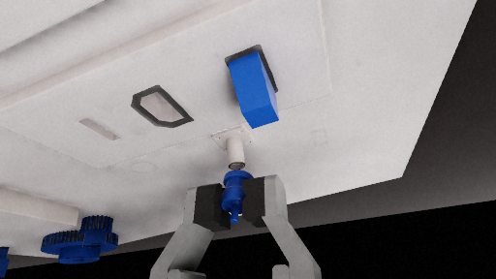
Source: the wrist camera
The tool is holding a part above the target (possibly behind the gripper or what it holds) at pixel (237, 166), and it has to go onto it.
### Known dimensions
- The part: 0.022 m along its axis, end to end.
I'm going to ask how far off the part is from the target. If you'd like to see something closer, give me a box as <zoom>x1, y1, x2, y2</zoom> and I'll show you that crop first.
<zoom>190, 150, 290, 250</zoom>
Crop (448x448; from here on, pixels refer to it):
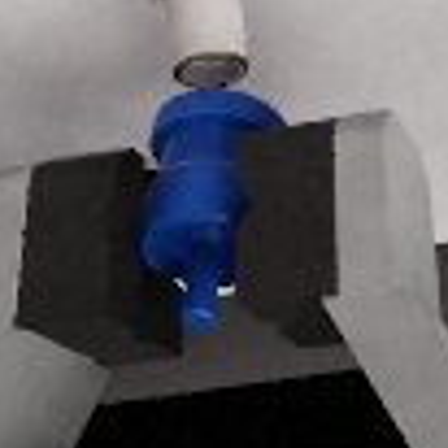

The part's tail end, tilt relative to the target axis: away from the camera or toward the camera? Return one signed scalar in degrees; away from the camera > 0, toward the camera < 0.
-14

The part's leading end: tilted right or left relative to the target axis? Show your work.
Leading end at (221, 128)
20 mm back along its center line: (199, 300)
If it were straight, that would be at (246, 318)
The difference has a component of 43.3 px left
At about 10.49 px/mm, that's 43.3 / 10.49 = 4.1 mm
Its tail end leans asin(4.1 / 20) = 12° that way, so its leading end points right
Answer: Right

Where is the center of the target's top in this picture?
(211, 73)

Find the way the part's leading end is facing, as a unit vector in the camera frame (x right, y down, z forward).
[0.08, -0.71, 0.70]

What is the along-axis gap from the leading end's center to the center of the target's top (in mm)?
6.5

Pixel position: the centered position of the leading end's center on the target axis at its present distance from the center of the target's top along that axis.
(218, 129)

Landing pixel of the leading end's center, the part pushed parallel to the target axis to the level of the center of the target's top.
(214, 73)
